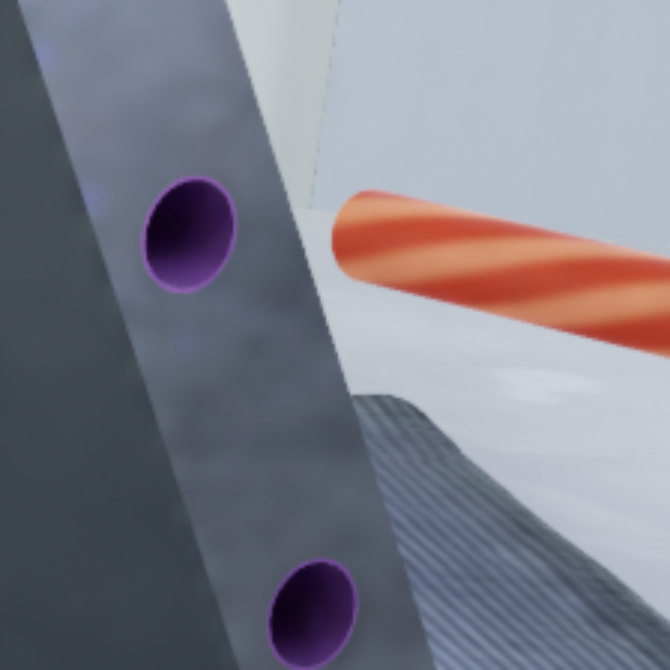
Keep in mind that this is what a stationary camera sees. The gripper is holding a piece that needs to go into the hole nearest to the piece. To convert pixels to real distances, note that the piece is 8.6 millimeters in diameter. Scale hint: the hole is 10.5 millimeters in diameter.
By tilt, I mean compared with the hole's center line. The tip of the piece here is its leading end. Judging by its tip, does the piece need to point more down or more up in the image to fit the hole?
up
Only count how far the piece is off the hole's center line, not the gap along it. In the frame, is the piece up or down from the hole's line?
It's up from the line in the frame.
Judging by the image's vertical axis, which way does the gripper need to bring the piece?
Down
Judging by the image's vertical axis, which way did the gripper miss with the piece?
Up
